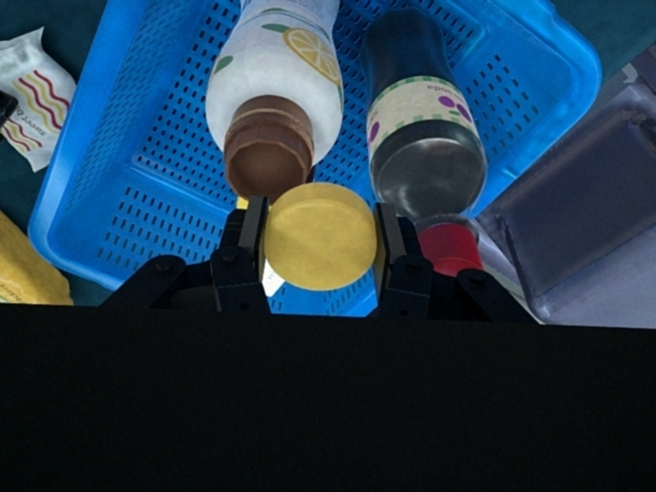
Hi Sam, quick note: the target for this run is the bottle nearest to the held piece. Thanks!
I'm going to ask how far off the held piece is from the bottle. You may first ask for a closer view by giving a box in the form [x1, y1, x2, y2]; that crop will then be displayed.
[140, 0, 510, 370]
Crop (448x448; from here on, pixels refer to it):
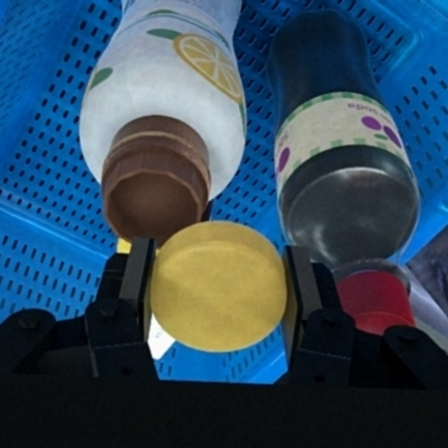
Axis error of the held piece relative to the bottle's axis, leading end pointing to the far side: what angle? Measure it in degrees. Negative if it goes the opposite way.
7
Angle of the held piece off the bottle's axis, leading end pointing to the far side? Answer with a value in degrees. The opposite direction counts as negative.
7
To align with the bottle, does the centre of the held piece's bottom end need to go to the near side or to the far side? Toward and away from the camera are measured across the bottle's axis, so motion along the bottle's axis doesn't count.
far side
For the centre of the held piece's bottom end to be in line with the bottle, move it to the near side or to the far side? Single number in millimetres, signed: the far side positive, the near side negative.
3
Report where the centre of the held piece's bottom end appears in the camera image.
(218, 275)
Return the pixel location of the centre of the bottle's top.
(152, 211)
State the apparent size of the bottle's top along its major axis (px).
101
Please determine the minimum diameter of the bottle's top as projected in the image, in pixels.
80
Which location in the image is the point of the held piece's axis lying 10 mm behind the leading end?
(218, 295)
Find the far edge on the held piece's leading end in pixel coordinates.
(212, 326)
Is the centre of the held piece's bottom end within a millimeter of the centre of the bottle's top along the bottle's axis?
no
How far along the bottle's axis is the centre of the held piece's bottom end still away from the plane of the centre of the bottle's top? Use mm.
33 mm
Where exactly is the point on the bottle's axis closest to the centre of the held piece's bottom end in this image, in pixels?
(143, 276)
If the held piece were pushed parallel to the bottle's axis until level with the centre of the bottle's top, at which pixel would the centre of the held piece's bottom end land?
(219, 210)
